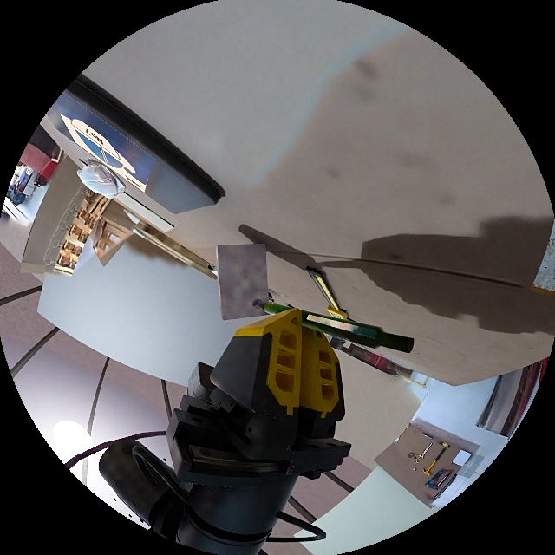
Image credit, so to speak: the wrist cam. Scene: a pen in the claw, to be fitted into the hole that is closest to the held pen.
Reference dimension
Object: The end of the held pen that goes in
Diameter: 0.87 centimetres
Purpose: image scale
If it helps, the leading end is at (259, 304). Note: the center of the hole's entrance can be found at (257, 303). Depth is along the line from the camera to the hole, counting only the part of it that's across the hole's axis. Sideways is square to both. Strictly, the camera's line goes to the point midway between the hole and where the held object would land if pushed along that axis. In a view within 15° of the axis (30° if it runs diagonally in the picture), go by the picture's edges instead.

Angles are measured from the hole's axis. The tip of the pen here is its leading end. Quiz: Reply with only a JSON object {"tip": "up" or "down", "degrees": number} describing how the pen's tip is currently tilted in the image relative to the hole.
{"tip": "down", "degrees": 5}
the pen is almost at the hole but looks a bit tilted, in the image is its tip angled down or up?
its tip is angled down.
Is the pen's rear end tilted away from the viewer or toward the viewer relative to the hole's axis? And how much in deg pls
4° away
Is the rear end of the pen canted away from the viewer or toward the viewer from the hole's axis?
Away
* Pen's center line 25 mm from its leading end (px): (269, 307)
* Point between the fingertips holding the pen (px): (299, 313)
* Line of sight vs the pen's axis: 23°
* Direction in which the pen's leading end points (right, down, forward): [-0.45, 0.01, 0.89]
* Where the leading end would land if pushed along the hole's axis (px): (257, 303)
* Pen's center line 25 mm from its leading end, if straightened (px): (267, 309)
